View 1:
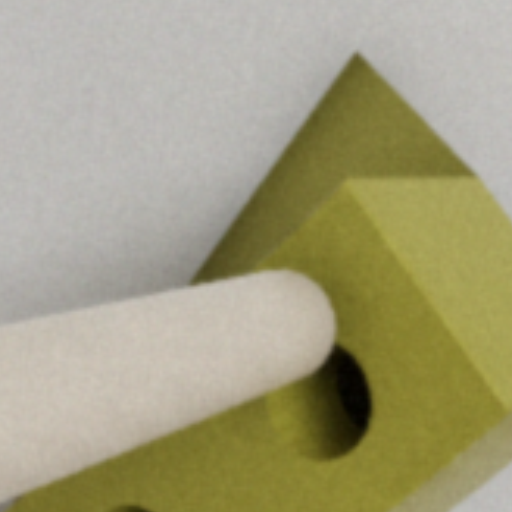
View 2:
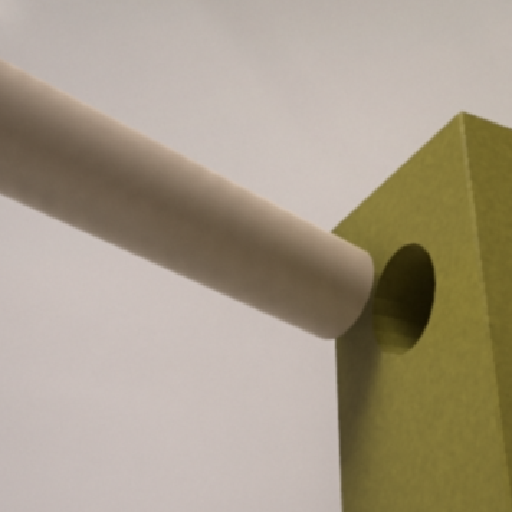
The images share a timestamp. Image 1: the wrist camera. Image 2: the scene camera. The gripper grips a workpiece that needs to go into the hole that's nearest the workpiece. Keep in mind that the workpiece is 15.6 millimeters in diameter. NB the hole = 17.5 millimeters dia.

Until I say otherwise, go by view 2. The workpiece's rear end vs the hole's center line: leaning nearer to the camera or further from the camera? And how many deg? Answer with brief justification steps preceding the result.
If it were straight, the workpiece would be seen about 62° from end-on
It's seen about 60° from end-on
Its rear end leans 62 - 60 = 2° nearer to the camera, so its leading end points further from the camera
So: Nearer, 2°
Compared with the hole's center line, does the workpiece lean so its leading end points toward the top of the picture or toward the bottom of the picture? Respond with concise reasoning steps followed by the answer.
Leading end at (342, 294)
50 mm back along its center line: (47, 150)
If it were straight, that would be at (16, 223)
The difference has a component of 77.8 px toward the top of the picture
At about 7.52 px/mm, that's 77.8 / 7.52 = 10.3 mm
Its rear end leans asin(10.3 / 50) = 12° that way, so its leading end points toward the bottom of the picture
So: Down
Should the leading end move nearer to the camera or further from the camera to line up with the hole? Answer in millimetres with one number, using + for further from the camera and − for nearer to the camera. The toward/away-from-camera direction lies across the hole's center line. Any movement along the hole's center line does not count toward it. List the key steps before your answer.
View 2: leading end at (342, 294), hole at (402, 299)
View 1: leading end at (282, 325), hole at (317, 399)
Let g be the gap along the axis, d the offset away from view 2's camera, and s the offset downward in view 2
s ≈ 1.2 mm
In view 2 it looks 9.6 mm out along the axis: 0.86 g + 0.52 d = 9.6
In view 1 it looks -11.3 mm across the axis (down is positive): -0.99 d - 0.12 s = -11.3
Solving: g = 4.3 mm, d = 11.3 mm
So: -11.3
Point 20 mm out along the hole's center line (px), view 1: (238, 419)
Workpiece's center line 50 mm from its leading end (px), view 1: (123, 374)
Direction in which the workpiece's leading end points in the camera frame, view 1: [0.26, -0.02, 0.96]
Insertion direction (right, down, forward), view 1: [0.46, 0.00, 0.89]
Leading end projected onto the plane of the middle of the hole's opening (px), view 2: (366, 299)
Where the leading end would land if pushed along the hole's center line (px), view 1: (299, 322)
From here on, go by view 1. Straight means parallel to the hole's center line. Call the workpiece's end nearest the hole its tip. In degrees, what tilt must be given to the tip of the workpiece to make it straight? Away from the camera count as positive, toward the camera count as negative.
-12°
